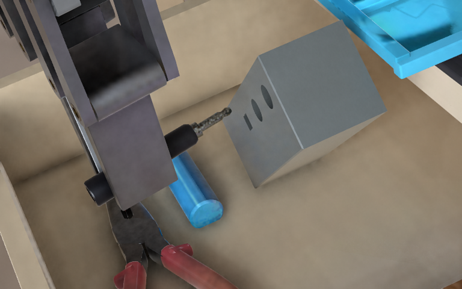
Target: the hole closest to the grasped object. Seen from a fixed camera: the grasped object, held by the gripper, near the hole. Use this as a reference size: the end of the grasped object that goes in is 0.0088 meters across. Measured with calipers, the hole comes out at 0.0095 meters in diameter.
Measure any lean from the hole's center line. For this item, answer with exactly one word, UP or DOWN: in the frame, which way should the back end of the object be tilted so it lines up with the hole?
UP

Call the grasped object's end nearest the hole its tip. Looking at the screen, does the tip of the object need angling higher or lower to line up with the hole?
Lower

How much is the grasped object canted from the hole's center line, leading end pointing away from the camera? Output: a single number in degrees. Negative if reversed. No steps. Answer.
2

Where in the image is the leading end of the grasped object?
[230, 109]

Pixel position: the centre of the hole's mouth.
[256, 110]

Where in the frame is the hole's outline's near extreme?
[259, 109]

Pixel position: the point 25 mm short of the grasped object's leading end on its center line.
[175, 143]

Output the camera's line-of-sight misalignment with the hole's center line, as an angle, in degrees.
76

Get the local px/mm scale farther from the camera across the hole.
0.6

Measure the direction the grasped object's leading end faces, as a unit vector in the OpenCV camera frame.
[0.83, -0.51, 0.22]

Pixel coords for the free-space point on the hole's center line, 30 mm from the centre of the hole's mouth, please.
[186, 141]

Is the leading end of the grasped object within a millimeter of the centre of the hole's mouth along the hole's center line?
no

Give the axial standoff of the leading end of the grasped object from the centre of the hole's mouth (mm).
9.9

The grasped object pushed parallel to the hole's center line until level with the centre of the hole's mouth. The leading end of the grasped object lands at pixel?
[254, 98]

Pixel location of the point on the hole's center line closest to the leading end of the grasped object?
[233, 120]
